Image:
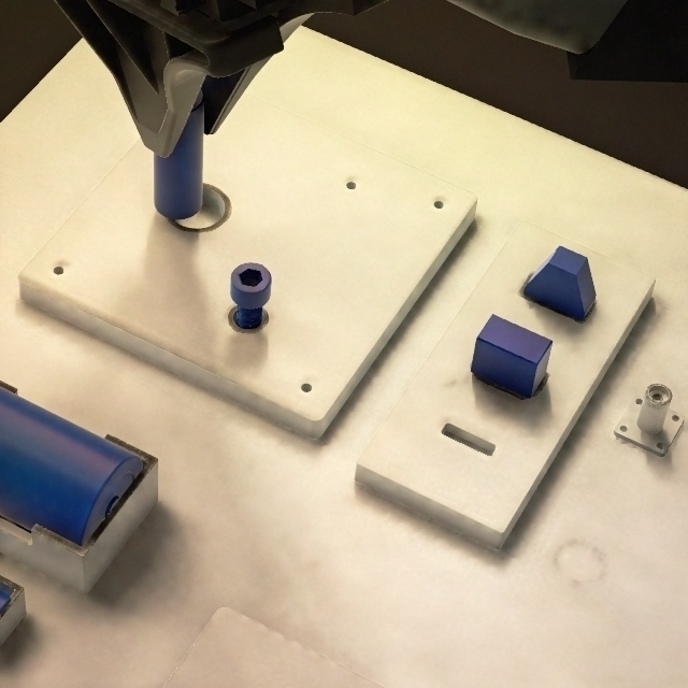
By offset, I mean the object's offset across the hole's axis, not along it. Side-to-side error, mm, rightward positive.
-6 mm
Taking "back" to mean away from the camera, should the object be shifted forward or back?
back
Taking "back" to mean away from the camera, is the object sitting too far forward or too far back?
too far forward
